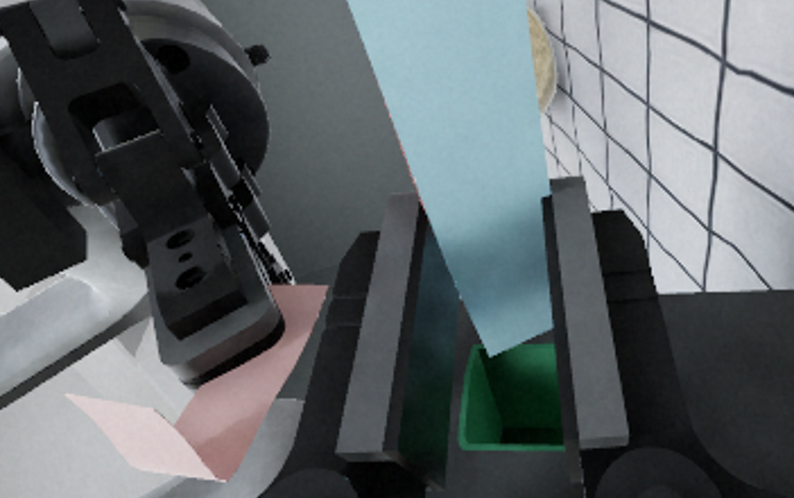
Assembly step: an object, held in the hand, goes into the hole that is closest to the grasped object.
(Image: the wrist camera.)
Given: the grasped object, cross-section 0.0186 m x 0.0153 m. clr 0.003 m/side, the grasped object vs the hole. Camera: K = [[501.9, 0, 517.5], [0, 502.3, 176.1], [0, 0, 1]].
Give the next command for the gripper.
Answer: Tilt the object's rear end 9° away from the camera, pivoting on its leading end. Roll it 26° clockwise, as seen from its rear end. Shift the object 6.9 mm toward the camera. Then slide it straight in.

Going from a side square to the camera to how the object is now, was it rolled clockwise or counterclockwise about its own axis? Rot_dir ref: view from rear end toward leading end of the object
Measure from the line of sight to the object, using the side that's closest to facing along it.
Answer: Counterclockwise

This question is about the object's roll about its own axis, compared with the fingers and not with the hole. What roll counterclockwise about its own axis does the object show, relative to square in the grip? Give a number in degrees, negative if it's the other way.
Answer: +22

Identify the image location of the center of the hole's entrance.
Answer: (524,392)

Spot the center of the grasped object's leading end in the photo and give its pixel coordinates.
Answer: (513,305)

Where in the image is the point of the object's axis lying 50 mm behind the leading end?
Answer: (468,112)

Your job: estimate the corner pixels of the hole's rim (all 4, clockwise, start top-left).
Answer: (474,348), (580,347), (584,445), (459,444)

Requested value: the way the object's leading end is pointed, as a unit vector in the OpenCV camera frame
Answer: [0.11, 0.67, 0.73]

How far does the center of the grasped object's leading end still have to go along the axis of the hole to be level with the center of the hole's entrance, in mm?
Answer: 20.0 mm

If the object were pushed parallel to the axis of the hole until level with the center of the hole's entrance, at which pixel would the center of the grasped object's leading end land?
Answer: (526,361)

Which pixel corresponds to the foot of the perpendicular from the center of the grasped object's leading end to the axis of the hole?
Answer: (510,337)

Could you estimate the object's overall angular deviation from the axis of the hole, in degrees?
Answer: 9°
